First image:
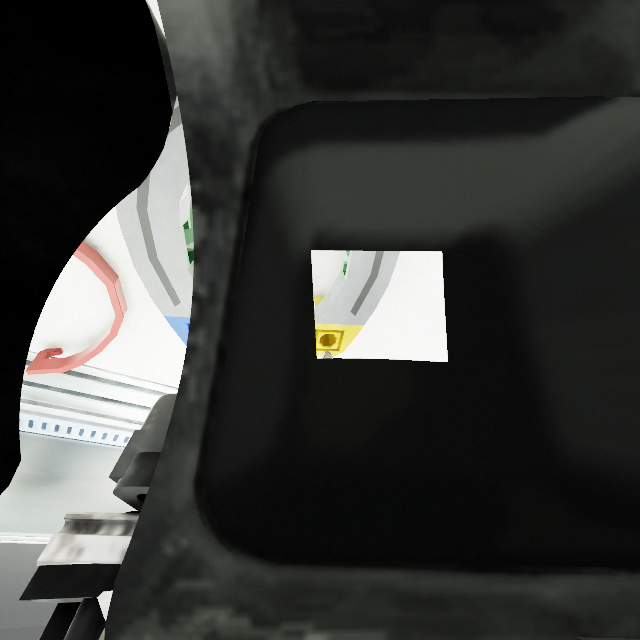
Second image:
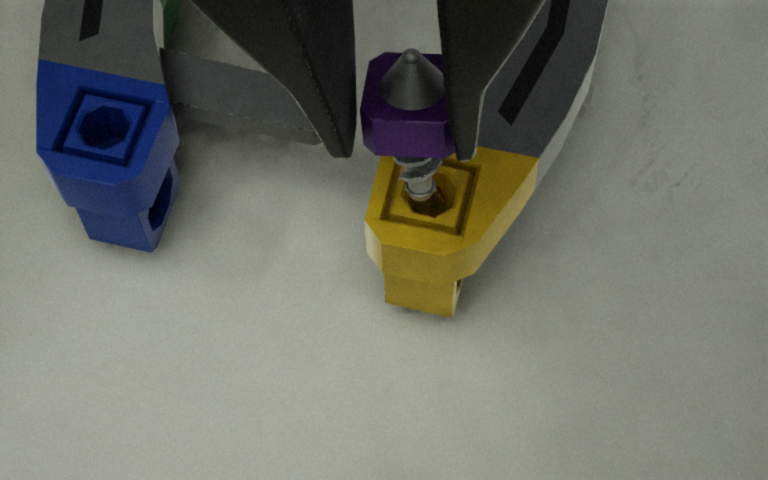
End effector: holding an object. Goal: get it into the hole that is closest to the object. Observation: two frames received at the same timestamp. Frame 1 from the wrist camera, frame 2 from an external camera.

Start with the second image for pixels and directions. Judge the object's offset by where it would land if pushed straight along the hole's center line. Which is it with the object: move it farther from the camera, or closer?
Move it farther from the camera, 4.8 mm.
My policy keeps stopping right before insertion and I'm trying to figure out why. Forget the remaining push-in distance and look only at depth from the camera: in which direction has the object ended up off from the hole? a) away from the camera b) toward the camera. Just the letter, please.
b
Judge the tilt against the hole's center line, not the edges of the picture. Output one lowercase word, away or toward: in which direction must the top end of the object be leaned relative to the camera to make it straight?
toward
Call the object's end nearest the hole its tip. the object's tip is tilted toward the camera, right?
yes
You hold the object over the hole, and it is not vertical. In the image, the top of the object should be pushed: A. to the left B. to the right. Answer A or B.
B
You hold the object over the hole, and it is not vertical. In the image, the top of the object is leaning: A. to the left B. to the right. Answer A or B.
A
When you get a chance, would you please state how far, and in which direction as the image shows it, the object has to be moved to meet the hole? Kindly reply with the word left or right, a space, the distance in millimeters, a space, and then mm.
right 2.2 mm
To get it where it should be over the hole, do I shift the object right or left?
right
